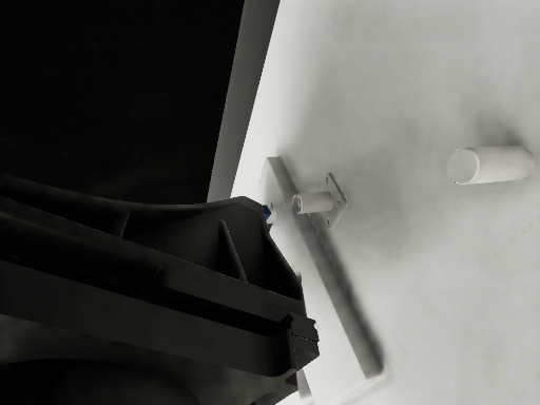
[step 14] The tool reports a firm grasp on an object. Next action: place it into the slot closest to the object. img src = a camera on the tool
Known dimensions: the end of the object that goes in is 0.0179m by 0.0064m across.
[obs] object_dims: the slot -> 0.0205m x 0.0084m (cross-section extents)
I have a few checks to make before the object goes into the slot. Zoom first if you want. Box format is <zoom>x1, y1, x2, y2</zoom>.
<zoom>210, 170, 320, 280</zoom>
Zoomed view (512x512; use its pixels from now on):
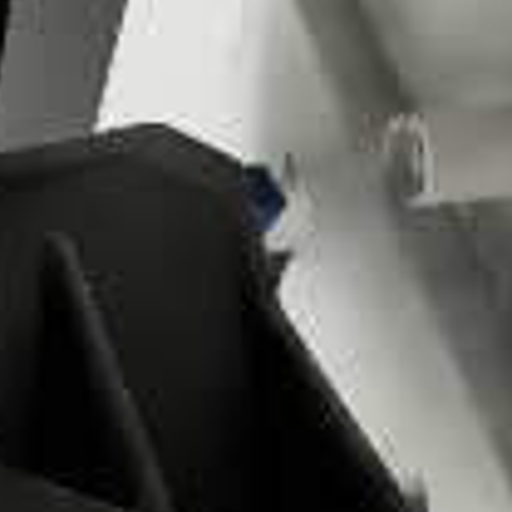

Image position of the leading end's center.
(236, 234)

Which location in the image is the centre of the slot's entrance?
(277, 233)

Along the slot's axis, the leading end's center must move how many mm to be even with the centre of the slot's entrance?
5.0 mm

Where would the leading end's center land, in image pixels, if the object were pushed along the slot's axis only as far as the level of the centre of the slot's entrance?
(276, 229)

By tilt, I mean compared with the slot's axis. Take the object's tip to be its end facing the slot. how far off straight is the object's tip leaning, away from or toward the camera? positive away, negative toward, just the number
+23.0°

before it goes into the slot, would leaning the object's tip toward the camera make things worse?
no
